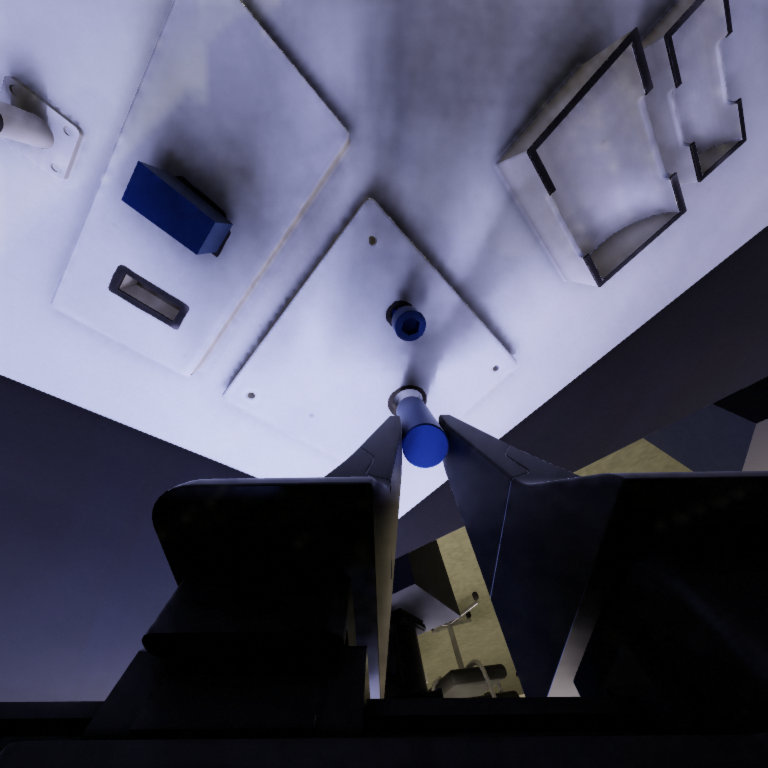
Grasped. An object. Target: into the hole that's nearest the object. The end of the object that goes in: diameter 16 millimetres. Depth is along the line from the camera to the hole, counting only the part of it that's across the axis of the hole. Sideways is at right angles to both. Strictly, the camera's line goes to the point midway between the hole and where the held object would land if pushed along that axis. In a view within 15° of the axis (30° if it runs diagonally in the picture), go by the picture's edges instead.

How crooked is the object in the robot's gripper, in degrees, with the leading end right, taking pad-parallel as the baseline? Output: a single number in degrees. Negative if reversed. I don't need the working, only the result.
0

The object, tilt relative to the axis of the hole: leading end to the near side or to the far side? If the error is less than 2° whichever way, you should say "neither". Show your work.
Leading end at [411, 411]
30 mm back along its center line: [418, 428]
If it were straight, that would be at [428, 451]
The difference has a component of 21.0 px to the near side
At about 1.73 px/mm, that's 21.0 / 1.73 = 12.1 mm
Its back end leans asin(12.1 / 30) = 24° that way, so its leading end points to the far side
Final answer: far side
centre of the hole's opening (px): [407, 402]
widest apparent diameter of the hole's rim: 31 px
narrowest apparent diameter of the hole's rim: 25 px
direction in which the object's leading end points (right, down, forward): [0.01, -0.14, 0.99]
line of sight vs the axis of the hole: 37°

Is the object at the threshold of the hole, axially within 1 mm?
no
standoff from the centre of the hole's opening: 8.0 mm
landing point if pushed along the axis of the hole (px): [407, 402]
